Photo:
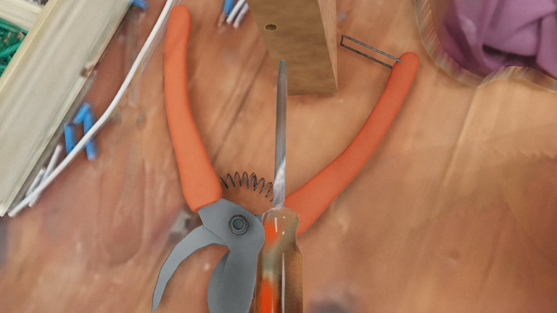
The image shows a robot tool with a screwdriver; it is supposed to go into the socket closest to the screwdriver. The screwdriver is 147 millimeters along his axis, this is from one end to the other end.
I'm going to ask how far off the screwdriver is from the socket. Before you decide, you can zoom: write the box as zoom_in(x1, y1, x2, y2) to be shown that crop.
zoom_in(200, 0, 340, 140)
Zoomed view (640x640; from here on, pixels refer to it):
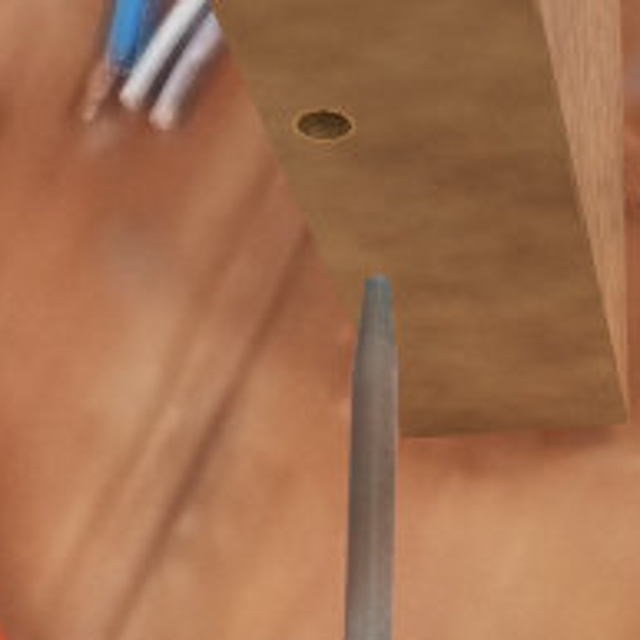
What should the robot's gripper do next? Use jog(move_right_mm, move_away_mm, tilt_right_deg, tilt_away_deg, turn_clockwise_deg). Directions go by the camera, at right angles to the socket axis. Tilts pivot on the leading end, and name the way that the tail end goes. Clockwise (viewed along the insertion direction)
jog(-5.4, -3.1, 0, 2, 0)
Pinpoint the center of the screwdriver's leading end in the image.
(377, 281)
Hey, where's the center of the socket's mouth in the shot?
(324, 125)
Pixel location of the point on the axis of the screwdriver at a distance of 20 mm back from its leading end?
(373, 472)
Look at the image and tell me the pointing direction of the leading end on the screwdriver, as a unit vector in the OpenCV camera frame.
[0.02, -0.94, 0.33]
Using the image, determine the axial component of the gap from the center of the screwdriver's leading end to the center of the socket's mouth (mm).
14.8
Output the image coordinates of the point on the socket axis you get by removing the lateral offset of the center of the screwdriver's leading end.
(320, 263)
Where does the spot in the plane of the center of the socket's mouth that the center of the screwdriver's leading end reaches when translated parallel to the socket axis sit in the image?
(379, 144)
